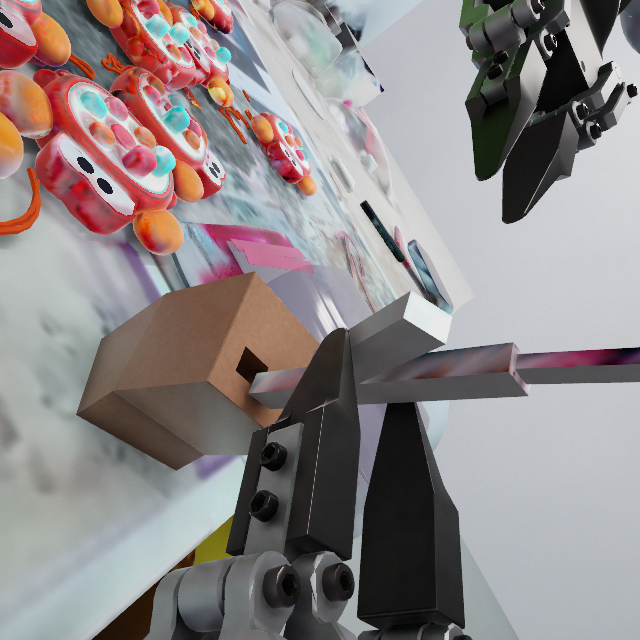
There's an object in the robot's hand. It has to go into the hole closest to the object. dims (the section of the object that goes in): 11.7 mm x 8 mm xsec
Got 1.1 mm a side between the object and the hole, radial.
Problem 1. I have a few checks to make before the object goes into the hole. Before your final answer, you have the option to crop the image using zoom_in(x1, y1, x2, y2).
zoom_in(160, 320, 330, 490)
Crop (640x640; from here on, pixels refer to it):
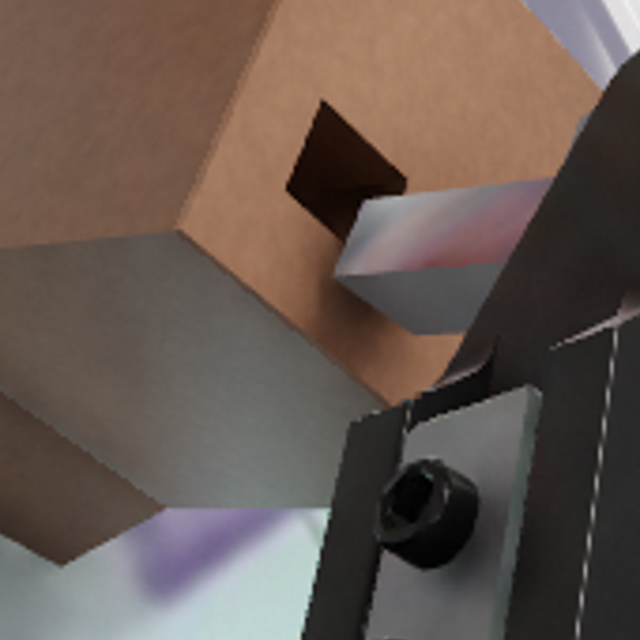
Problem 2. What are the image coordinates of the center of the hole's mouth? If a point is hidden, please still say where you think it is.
(349, 185)
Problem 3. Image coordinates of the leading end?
(388, 268)
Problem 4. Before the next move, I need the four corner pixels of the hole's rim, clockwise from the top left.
(322, 97), (409, 180), (375, 271), (284, 190)
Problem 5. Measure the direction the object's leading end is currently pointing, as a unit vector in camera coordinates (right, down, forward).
[-0.73, 0.13, 0.67]
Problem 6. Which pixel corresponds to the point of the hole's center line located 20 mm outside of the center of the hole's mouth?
(519, 166)
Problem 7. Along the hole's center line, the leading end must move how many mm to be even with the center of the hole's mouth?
2.8 mm
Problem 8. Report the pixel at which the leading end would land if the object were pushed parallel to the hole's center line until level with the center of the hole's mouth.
(366, 270)
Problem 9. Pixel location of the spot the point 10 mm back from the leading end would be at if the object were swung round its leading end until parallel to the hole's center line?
(473, 261)
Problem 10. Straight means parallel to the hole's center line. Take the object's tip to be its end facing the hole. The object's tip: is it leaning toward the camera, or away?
away
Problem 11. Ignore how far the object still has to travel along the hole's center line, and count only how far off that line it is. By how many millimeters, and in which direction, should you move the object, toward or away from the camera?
1.4 mm toward the camera
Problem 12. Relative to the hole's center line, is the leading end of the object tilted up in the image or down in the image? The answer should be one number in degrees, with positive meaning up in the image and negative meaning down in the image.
0
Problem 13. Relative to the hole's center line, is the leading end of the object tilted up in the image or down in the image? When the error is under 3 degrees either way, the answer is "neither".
neither
